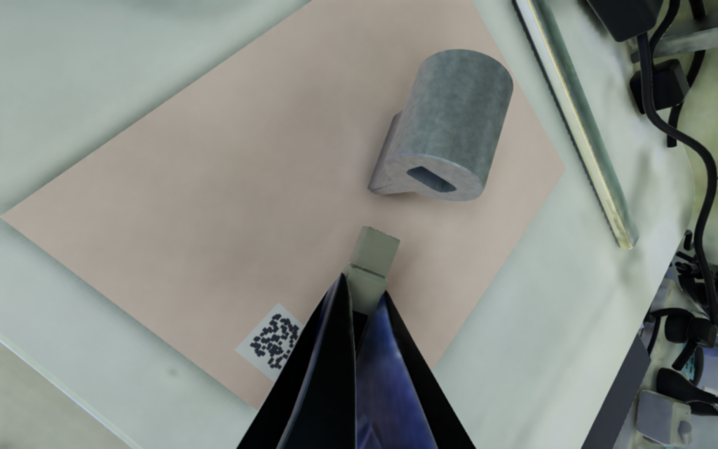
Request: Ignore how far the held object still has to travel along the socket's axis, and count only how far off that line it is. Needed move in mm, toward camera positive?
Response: -6.8 mm
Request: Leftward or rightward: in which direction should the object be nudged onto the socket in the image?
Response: Rightward
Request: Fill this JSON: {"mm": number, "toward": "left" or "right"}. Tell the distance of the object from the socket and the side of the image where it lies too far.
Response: {"mm": 9.6, "toward": "left"}
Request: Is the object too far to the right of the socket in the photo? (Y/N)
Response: N
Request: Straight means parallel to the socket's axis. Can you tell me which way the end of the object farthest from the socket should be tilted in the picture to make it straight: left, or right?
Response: Right
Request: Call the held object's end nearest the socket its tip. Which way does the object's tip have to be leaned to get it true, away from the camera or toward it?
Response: Away
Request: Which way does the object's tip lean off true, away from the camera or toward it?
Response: Toward
